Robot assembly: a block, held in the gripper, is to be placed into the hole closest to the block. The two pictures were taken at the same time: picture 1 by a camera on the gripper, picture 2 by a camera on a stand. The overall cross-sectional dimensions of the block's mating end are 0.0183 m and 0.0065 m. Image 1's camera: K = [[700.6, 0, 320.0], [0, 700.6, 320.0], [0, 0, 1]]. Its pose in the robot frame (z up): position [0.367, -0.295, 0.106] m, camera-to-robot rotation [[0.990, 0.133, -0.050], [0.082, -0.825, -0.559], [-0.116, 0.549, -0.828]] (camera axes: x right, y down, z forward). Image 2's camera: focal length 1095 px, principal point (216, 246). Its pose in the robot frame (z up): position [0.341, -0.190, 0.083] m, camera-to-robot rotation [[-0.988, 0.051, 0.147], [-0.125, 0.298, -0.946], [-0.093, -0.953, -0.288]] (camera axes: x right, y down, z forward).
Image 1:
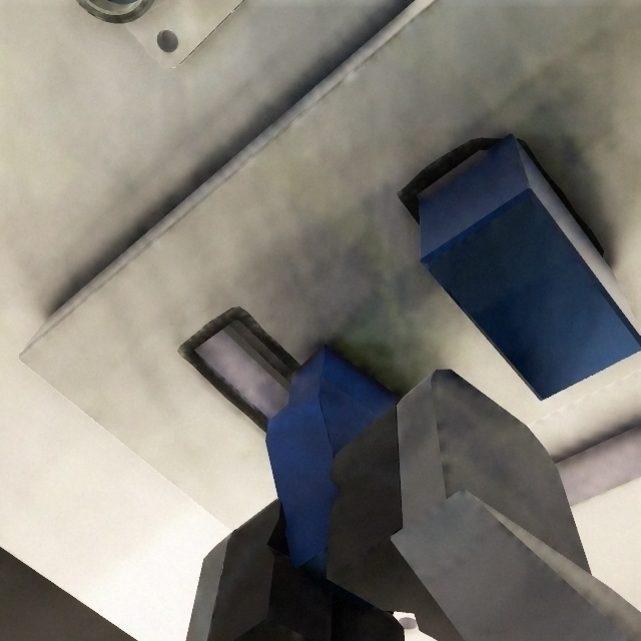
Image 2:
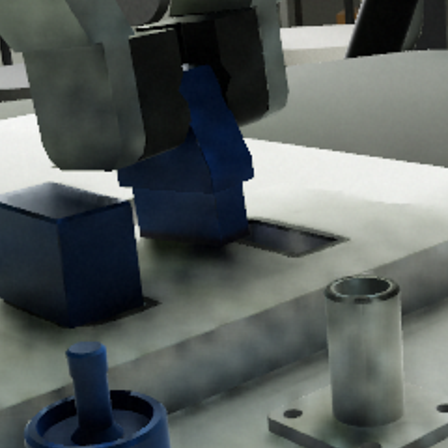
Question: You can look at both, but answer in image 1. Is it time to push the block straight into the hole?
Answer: No. Swing the block's back end 3 degrees left, pivoting on its leading end. Turn it 9 degrees clockwise, as seen from its back end. Shift the block 12.3 mm left and 2.2 mm away from the camera. Then guide it straight in.
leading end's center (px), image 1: (362, 397)
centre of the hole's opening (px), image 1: (268, 387)
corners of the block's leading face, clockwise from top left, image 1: (292, 373), (325, 343), (430, 419), (396, 445)
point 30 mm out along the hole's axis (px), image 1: (214, 581)
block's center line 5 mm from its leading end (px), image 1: (362, 423)
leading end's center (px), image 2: (193, 235)
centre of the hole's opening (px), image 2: (273, 235)
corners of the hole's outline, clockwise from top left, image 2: (210, 231), (252, 218), (339, 239), (297, 253)
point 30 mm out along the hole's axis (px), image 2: (257, 44)
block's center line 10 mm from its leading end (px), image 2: (184, 174)
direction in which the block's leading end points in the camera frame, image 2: [0.15, 0.95, 0.27]
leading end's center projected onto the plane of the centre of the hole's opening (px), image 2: (194, 241)
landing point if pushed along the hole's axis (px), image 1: (363, 392)

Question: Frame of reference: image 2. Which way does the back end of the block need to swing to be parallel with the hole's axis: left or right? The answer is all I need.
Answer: right

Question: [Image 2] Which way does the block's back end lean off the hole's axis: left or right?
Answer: left
